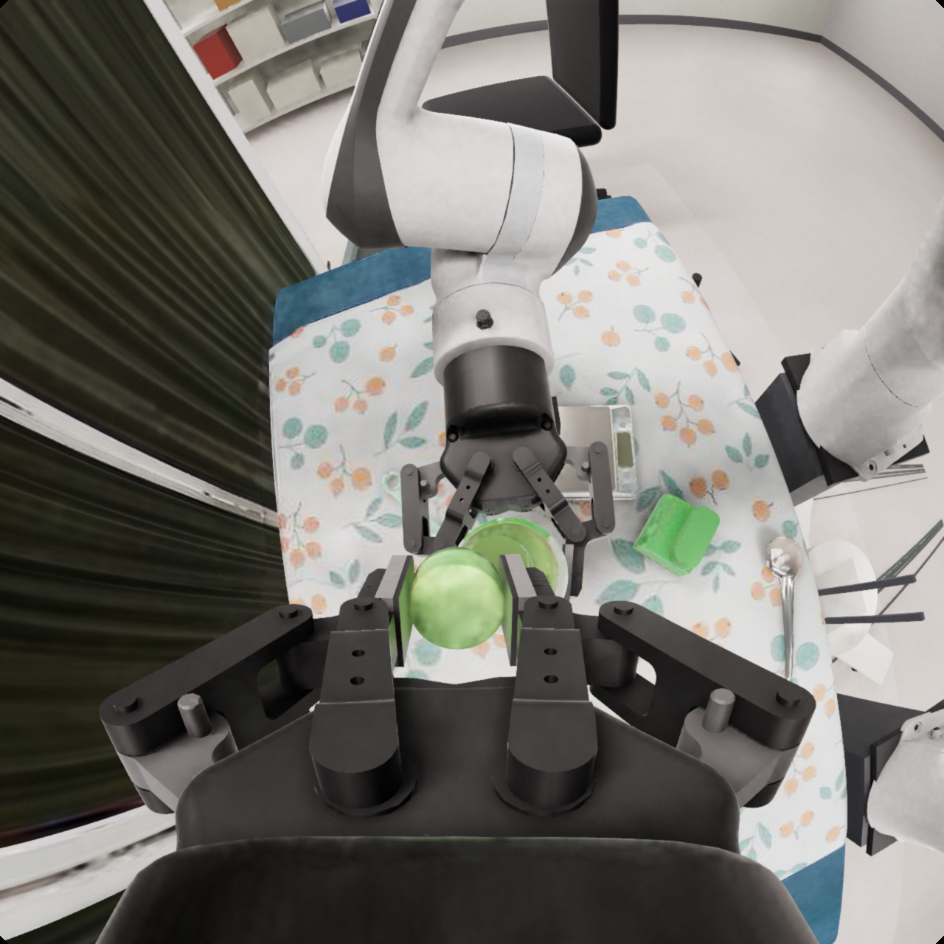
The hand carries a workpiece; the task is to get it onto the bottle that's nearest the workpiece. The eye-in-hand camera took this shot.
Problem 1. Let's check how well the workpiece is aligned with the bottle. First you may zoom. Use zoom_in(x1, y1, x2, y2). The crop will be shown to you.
zoom_in(370, 450, 580, 660)
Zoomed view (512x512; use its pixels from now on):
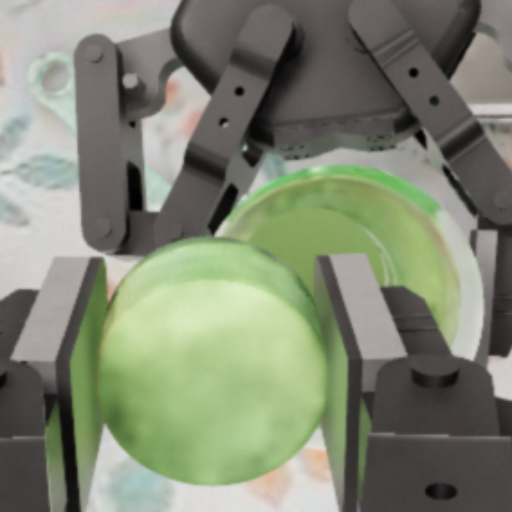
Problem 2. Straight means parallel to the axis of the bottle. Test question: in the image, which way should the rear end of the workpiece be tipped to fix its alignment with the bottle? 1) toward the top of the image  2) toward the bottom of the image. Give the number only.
1
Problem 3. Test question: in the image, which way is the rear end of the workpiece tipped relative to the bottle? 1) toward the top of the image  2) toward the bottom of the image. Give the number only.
2
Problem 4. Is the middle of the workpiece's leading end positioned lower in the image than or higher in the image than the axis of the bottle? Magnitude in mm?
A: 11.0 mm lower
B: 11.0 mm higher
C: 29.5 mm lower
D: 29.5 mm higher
A
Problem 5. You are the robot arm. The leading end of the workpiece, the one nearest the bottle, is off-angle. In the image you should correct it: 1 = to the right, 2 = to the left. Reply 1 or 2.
1
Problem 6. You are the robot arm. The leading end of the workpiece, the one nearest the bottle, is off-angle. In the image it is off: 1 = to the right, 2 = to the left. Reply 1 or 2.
2
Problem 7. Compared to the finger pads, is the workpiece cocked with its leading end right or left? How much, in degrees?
0°
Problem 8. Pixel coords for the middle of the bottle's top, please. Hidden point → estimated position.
[309, 281]
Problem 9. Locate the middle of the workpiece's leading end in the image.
[211, 338]
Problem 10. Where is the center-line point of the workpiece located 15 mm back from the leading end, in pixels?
[211, 382]
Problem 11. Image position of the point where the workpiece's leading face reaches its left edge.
[103, 345]
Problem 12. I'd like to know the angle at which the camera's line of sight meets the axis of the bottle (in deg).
9°
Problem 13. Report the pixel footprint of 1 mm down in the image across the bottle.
5.9
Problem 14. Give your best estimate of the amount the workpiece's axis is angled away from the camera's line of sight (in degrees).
22°
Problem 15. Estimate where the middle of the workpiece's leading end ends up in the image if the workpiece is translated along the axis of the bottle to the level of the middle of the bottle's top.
[249, 347]
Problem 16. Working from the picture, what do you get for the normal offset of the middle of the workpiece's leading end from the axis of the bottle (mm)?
14.9 mm
